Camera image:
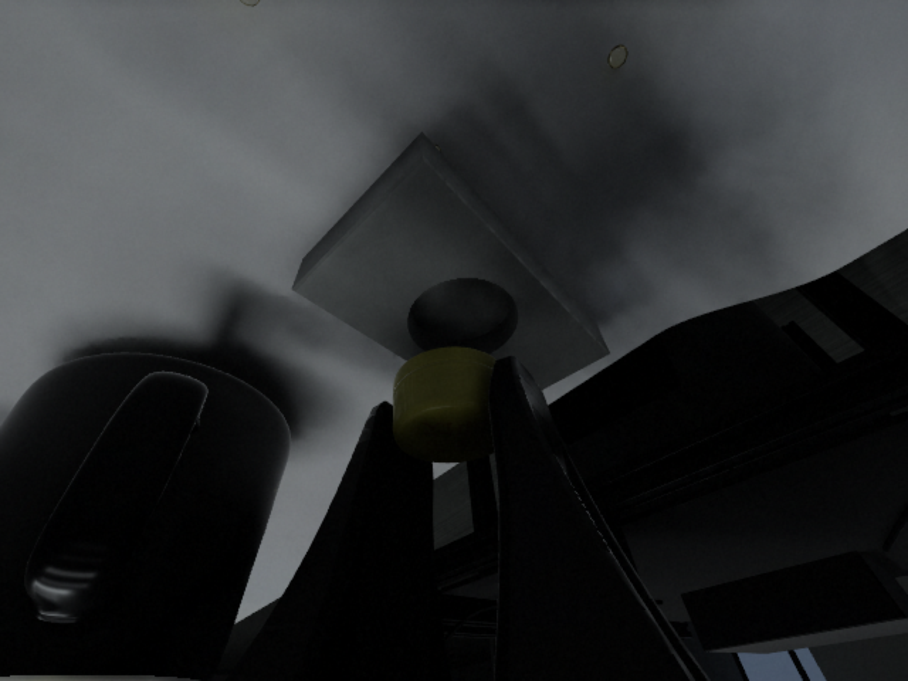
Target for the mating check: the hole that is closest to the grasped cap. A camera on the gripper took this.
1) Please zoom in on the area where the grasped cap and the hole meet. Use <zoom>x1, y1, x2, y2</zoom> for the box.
<zoom>330, 220, 580, 470</zoom>
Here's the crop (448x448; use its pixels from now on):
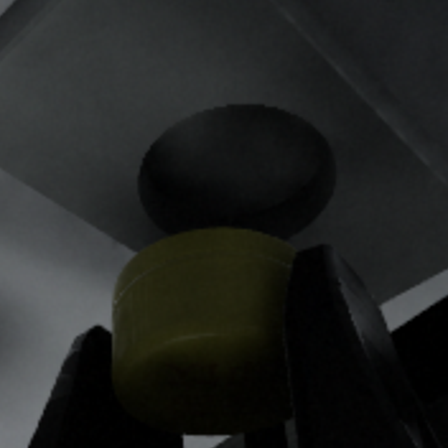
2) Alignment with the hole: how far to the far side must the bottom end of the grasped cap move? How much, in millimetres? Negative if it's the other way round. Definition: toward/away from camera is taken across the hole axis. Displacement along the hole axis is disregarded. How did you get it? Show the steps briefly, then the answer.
Leading end at (215, 294), hole at (237, 185)
Gap along the axis ≈ 21.1 mm
Pushed straight in, it lands at (208, 199)
Its miss has a component of 11.3 px to the far side
Scale that way ≈ 4.17 px/mm
Offset = 11.3 / 4.17 = 2.7 mm
Answer: -2.7
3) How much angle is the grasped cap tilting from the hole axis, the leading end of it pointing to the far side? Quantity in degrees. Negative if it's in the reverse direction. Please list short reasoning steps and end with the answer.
Leading end at (215, 294)
10 mm back along its center line: (219, 350)
If it were straight, that would be at (219, 349)
The difference has a component of 0.9 px to the far side
At about 3.92 px/mm, that's 0.9 / 3.92 = 0.2 mm
Its tail end leans asin(0.2 / 10) = 1° that way, so its leading end points to the near side
Answer: -1
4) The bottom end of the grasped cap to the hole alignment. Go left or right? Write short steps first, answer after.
Leading end at (215, 294), hole at (237, 185)
Gap along the axis ≈ 21.1 mm
Pushed straight in, it lands at (208, 199)
Its miss has a component of 31.0 px left
Scale that way ≈ 5.74 px/mm
Offset = 31.0 / 5.74 = 5.4 mm
Answer: right
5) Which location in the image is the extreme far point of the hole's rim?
(242, 251)
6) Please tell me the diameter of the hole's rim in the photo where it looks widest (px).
200
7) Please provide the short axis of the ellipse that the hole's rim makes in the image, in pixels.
146
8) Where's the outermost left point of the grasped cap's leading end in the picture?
(114, 304)
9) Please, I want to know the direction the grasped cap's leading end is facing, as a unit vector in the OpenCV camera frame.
[-0.06, -0.73, 0.68]
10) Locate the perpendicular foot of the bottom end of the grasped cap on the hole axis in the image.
(249, 280)
